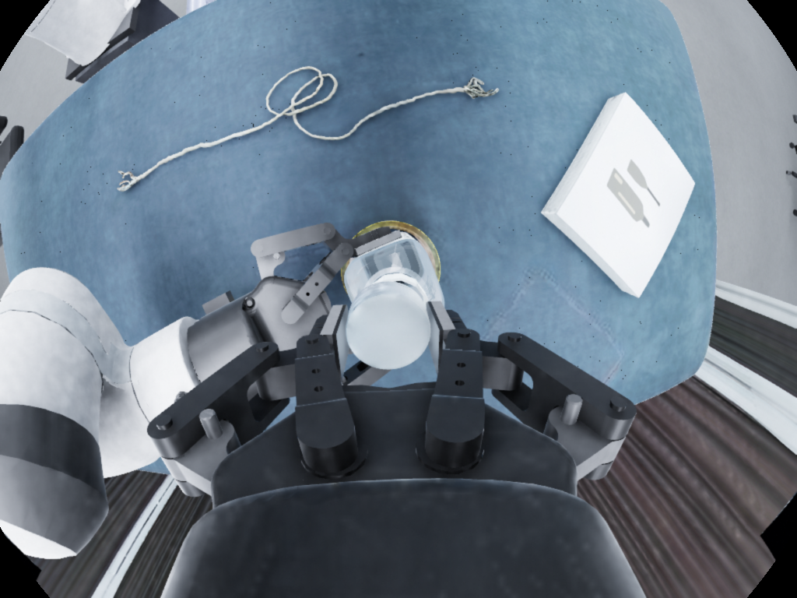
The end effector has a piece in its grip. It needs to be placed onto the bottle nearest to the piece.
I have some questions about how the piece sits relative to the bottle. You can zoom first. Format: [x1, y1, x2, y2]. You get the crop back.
[300, 250, 440, 390]
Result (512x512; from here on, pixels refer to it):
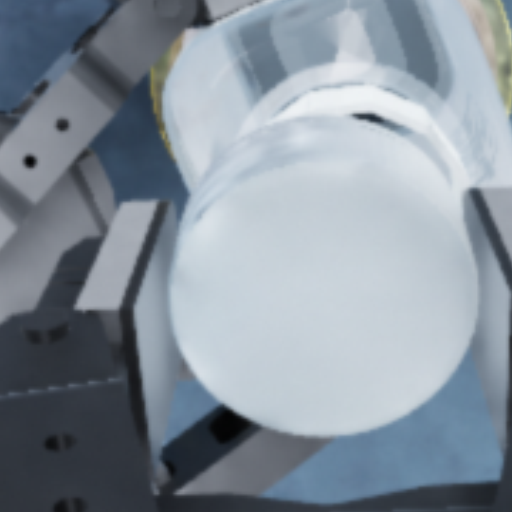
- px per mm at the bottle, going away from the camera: 6.7
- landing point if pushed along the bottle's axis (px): [322, 245]
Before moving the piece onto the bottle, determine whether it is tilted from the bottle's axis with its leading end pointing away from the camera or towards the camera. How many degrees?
5° towards
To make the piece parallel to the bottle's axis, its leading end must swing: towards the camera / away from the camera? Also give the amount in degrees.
5° away
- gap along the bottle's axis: 3 mm
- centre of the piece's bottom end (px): [322, 252]
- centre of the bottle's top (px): [354, 221]
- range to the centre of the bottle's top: 16.5 cm
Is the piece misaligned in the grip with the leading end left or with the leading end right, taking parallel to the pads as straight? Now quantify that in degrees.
0°
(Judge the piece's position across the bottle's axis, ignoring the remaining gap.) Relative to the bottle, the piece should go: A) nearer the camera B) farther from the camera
A
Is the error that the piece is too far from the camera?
Yes
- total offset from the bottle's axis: 6 mm
